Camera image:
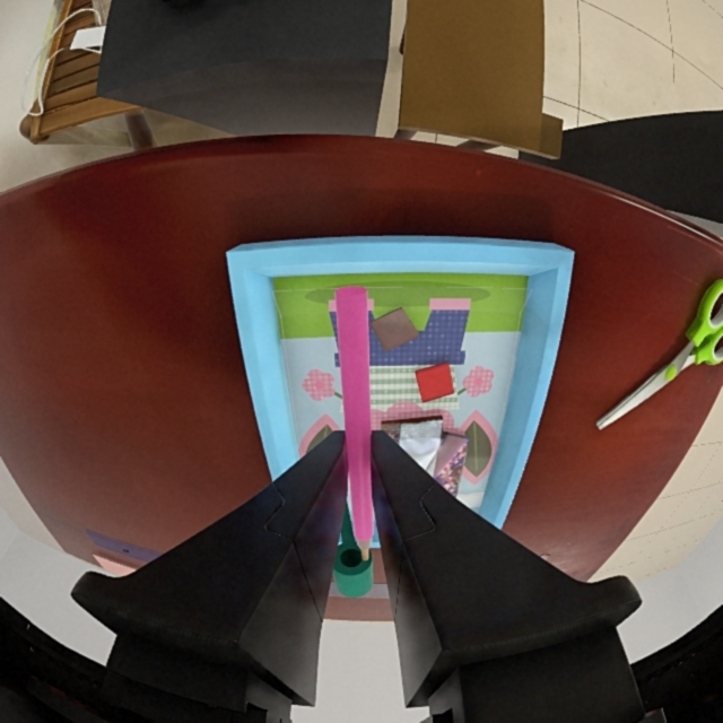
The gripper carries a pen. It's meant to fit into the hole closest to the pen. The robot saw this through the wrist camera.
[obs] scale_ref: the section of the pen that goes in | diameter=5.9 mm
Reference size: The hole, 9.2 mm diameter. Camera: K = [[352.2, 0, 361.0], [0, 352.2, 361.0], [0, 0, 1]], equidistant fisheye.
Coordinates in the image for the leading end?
(365, 557)
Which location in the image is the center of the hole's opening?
(351, 557)
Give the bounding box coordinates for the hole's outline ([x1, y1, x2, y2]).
[339, 548, 362, 567]
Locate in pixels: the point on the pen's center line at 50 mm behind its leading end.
(360, 477)
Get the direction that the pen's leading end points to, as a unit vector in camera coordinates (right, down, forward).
[0.04, 0.88, 0.47]
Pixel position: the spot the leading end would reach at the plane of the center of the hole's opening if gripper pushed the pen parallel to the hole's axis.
(365, 558)
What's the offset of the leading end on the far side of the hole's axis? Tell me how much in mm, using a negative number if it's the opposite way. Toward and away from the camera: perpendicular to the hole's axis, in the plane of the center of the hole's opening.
-1.0
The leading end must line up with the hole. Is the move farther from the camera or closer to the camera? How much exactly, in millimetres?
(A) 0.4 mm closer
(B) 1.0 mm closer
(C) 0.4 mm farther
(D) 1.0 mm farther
D
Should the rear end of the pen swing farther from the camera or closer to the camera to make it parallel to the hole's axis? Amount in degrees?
0°
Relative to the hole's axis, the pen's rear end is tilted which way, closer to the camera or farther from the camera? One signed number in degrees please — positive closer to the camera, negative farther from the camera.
0
